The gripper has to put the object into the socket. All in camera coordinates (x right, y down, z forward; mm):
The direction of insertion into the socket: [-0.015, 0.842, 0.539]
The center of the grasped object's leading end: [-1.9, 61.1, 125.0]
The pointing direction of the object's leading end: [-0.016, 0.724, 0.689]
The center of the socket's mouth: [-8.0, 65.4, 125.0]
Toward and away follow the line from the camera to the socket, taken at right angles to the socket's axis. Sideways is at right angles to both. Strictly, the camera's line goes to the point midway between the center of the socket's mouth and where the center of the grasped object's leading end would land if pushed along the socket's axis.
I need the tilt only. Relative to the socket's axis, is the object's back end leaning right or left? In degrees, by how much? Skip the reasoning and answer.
left, 0.4°
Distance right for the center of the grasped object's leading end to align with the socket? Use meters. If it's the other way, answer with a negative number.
-0.0061
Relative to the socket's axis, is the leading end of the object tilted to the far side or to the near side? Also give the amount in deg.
far side, 11.0°
